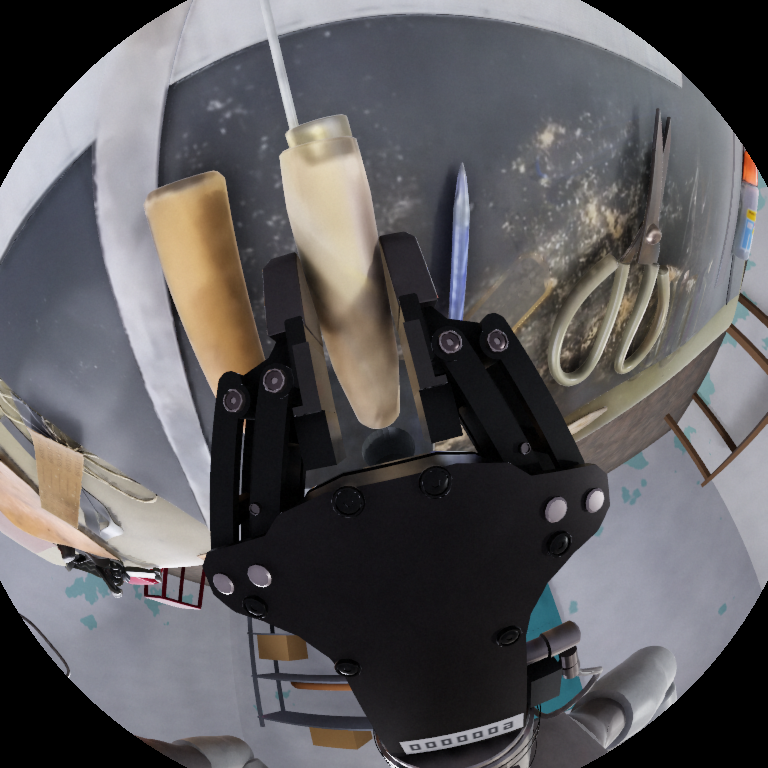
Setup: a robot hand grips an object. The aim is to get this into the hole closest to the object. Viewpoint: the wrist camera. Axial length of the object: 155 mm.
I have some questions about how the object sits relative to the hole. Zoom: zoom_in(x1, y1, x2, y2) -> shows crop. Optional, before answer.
zoom_in(220, 170, 550, 500)
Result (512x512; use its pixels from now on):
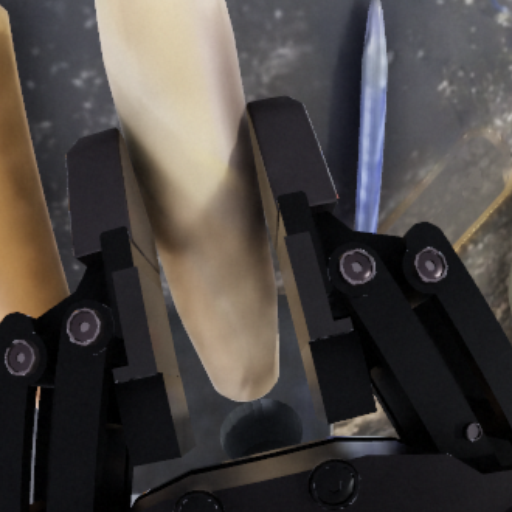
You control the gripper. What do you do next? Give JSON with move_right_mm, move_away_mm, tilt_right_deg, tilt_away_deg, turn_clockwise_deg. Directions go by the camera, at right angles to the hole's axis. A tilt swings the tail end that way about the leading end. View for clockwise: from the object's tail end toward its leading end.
{"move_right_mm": 0.2, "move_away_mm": -2.2, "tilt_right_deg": 0, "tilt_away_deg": -1, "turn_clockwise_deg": 0}
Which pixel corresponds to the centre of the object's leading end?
[247, 381]
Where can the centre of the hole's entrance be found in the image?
[260, 431]
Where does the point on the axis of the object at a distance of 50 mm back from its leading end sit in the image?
[198, 191]
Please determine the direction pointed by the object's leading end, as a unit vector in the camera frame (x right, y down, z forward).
[0.16, 0.71, 0.69]
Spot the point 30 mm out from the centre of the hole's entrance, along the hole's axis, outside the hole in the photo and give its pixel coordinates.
[242, 357]
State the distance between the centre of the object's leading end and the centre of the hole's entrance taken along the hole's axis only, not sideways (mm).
19.0 mm
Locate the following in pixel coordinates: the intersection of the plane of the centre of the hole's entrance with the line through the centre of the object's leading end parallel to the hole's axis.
[258, 425]
